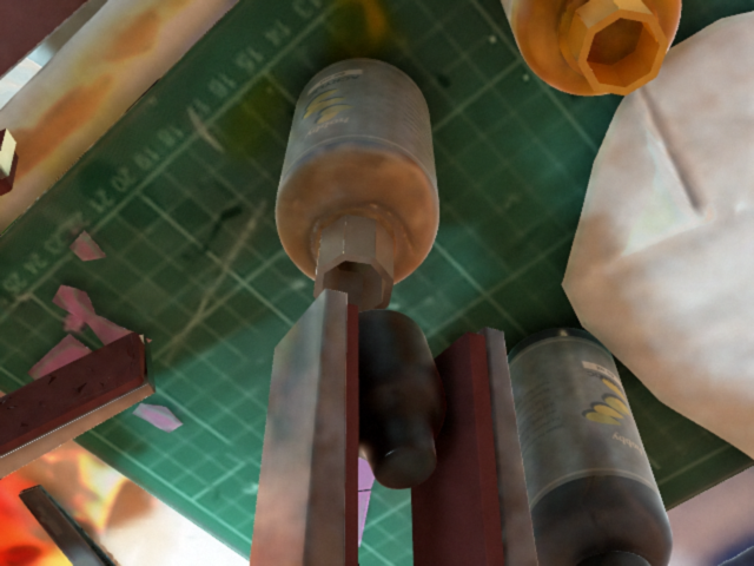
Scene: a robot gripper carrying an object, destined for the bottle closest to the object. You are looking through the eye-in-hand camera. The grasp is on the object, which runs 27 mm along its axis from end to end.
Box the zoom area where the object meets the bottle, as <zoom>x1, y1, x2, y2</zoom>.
<zoom>250, 170, 600, 520</zoom>
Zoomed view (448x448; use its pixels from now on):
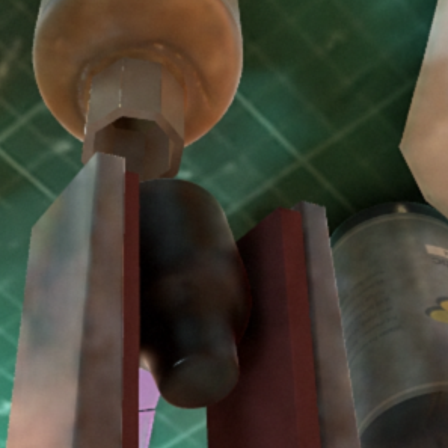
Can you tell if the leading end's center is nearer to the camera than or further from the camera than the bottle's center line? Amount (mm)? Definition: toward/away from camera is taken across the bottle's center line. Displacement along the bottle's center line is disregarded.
Further, 5.3 mm
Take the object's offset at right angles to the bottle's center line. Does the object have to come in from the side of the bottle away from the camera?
Yes
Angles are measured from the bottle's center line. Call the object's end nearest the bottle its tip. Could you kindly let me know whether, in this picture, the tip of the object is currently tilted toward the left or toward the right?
The tip is tilted toward the left.
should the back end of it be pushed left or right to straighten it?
left
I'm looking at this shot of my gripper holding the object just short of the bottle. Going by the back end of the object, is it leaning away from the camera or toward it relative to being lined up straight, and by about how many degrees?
Away from the camera, 3°
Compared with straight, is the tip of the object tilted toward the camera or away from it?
The tip is tilted 3° toward the camera.
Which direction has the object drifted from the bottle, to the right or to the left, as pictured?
It has drifted to the right.
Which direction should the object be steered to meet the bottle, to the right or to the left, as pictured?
It should be steered to the left.
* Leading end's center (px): [155, 233]
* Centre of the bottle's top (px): [132, 151]
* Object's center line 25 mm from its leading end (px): [196, 370]
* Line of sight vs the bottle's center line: 34°
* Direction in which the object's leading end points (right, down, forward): [-0.20, -0.58, 0.79]
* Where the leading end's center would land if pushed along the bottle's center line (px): [156, 183]
